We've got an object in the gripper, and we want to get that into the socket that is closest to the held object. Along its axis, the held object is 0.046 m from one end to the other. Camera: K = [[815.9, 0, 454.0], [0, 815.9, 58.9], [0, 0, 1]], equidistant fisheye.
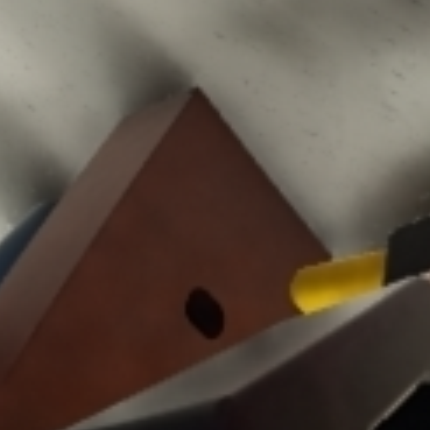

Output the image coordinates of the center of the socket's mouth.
(205, 313)
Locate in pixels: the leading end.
(301, 296)
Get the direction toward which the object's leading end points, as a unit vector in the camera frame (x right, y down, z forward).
[-0.87, 0.31, 0.37]
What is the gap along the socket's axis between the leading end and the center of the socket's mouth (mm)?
27.1
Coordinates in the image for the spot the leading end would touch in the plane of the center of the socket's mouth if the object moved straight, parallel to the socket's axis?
(218, 310)
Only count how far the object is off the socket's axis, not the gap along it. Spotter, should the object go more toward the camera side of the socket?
Yes
